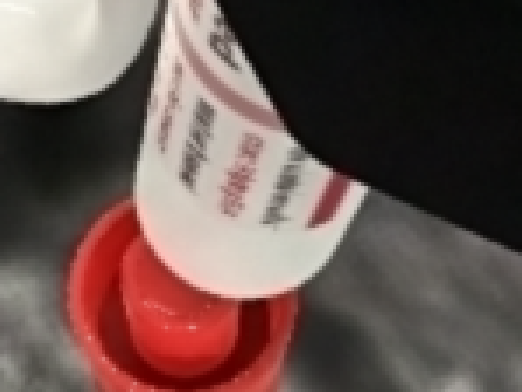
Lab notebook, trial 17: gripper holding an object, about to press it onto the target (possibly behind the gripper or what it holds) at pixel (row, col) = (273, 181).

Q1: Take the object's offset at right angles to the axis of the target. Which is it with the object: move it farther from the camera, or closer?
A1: Move it closer to the camera, 6 mm.
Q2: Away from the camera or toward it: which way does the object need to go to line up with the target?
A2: toward
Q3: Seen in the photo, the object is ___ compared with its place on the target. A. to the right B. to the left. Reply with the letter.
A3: A
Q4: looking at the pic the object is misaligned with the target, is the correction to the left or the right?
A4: to the left
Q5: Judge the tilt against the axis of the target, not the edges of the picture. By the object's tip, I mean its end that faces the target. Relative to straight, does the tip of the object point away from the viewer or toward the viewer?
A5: away
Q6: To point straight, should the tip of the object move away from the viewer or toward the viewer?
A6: toward
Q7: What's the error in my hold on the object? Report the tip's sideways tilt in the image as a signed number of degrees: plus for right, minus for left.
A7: -6°
